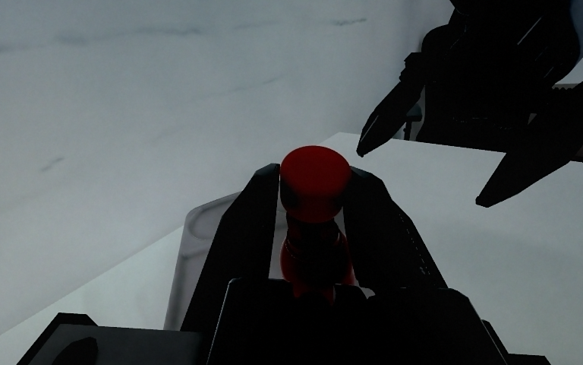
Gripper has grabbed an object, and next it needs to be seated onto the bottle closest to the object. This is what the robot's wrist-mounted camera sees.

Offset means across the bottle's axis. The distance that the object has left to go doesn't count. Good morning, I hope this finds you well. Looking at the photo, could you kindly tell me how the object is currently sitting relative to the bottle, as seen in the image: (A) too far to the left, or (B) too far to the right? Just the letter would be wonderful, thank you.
B

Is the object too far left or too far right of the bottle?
right

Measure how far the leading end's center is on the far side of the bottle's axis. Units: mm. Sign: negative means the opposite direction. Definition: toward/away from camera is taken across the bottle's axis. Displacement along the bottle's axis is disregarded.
-0.2

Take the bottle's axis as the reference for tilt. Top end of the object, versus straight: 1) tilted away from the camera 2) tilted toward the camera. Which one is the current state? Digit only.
2

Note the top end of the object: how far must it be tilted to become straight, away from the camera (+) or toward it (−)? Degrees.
19°

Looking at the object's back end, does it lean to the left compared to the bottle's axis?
no

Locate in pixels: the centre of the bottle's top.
[309, 208]

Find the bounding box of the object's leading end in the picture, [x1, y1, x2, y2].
[280, 173, 343, 223]

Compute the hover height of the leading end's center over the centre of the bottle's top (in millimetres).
7.7 mm

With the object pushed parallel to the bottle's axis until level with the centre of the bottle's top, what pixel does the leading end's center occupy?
[313, 208]

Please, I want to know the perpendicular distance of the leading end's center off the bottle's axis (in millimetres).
1.8 mm
